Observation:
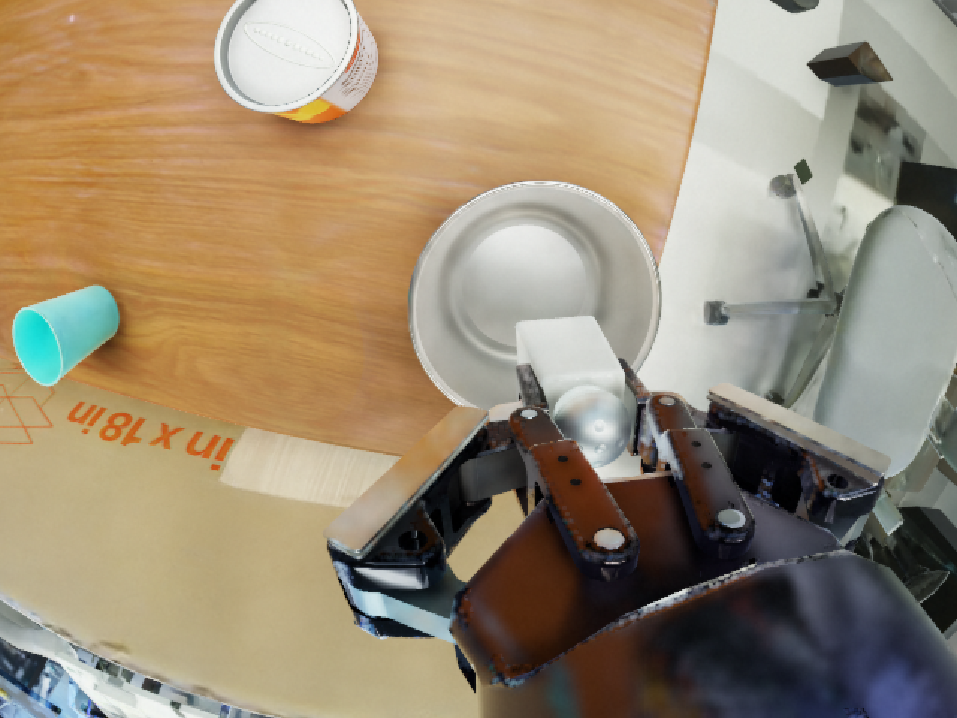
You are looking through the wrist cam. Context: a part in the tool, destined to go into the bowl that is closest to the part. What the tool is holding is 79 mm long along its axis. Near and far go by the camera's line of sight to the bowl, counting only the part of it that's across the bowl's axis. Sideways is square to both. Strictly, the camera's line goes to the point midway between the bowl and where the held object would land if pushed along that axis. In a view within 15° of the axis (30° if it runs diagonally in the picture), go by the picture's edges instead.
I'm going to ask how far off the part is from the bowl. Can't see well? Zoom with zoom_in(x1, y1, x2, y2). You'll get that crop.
zoom_in(310, 70, 800, 560)
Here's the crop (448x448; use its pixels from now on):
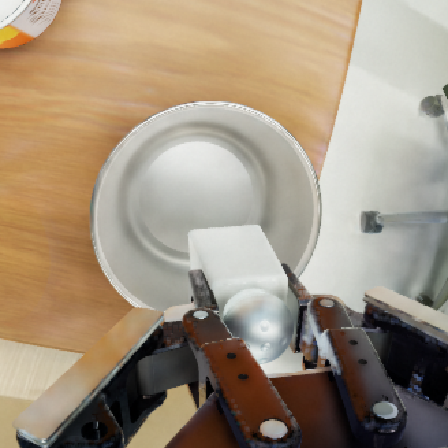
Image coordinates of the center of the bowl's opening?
(211, 223)
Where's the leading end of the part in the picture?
(225, 261)
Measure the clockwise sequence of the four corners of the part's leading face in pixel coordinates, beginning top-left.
(187, 229), (260, 223), (259, 290), (191, 296)
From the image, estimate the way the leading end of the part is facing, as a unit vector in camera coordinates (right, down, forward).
[-0.01, -0.36, 0.93]
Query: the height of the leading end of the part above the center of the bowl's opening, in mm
6.7 mm
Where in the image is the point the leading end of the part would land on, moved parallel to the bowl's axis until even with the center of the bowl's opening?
(222, 256)
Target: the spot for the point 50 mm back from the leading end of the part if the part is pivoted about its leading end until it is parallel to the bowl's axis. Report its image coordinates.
(250, 310)
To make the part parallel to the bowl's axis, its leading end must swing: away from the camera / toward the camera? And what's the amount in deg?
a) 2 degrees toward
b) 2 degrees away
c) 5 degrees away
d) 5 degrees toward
a
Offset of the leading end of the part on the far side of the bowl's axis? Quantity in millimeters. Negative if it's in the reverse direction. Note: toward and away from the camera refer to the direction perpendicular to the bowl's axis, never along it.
18.5
